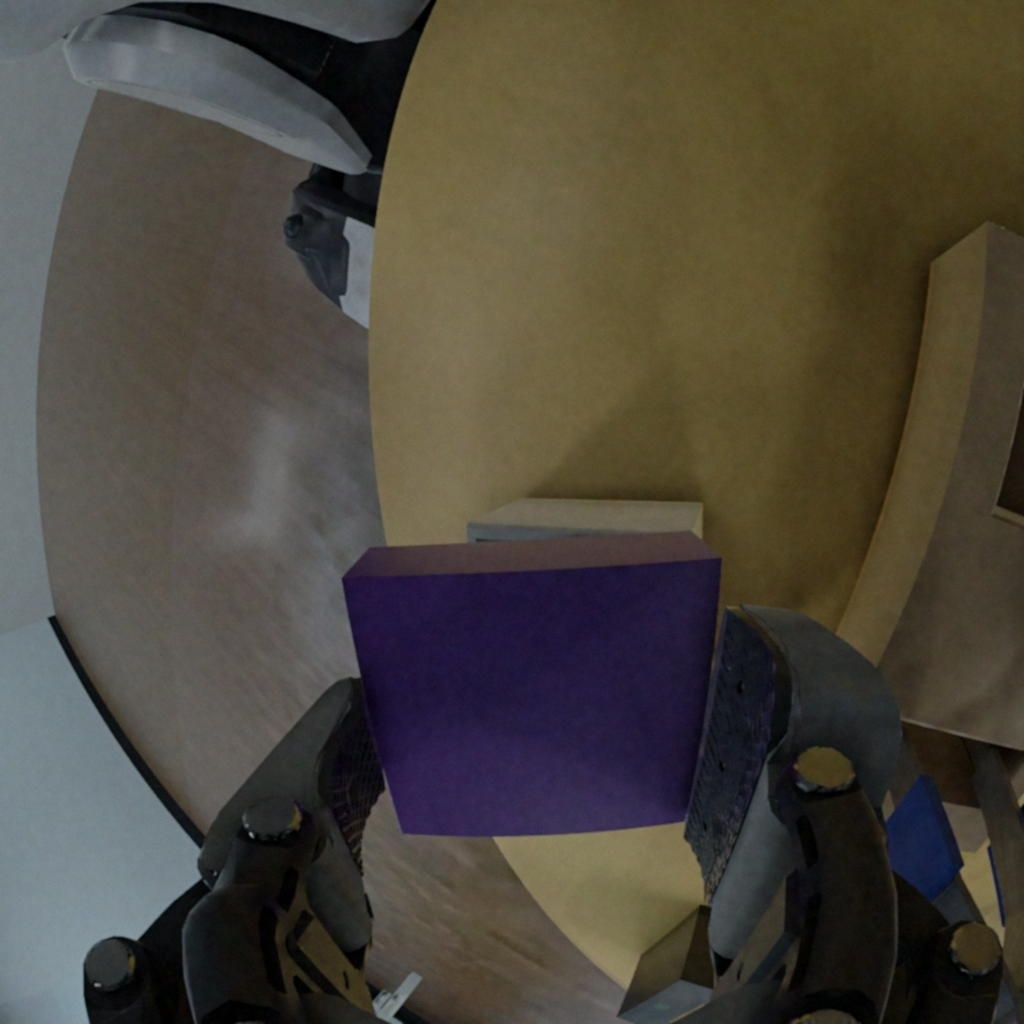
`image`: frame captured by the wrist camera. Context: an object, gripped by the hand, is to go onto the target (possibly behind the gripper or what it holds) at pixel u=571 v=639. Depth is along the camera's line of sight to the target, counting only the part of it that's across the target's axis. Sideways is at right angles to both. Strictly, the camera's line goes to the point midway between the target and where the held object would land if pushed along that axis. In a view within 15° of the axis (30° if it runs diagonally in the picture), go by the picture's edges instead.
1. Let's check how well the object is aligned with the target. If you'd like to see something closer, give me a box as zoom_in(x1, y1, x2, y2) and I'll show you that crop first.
zoom_in(230, 380, 740, 890)
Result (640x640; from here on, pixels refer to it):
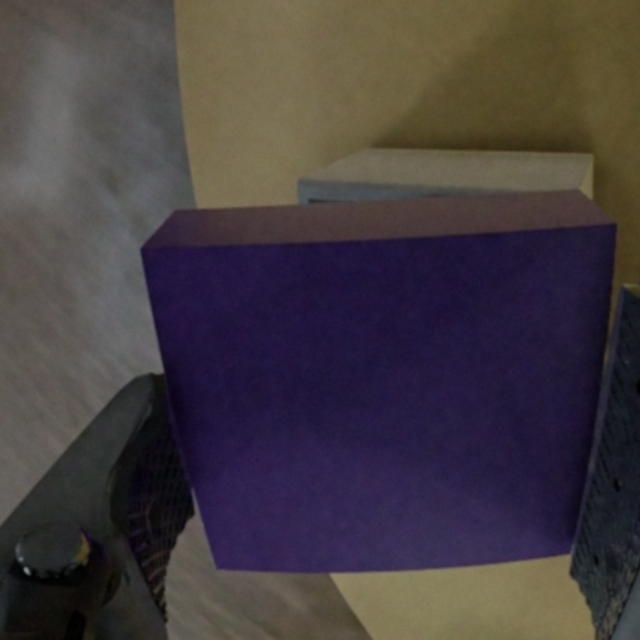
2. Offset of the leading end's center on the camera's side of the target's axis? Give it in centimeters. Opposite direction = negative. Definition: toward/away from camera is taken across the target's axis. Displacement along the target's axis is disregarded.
-0.05
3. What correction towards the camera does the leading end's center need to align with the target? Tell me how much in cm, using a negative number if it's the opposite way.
0.05
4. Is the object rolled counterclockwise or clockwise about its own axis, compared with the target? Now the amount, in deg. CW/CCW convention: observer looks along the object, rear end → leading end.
1 degree clockwise
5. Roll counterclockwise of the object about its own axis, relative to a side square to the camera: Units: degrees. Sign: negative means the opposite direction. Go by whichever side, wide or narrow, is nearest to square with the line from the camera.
1
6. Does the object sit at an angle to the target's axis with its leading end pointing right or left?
Left
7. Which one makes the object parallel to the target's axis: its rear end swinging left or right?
Left
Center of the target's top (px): x=428, y=325
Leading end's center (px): x=385, y=377
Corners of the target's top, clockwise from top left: x=292, y=182, x=575, y=195, x=558, y=458, x=317, y=414
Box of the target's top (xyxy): [292, 182, 575, 458]
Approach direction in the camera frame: [0.43, -0.22, 0.88]
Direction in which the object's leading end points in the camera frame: [0.03, -0.24, 0.97]
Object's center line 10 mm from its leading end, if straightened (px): x=361, y=407
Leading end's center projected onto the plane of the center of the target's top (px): x=426, y=326
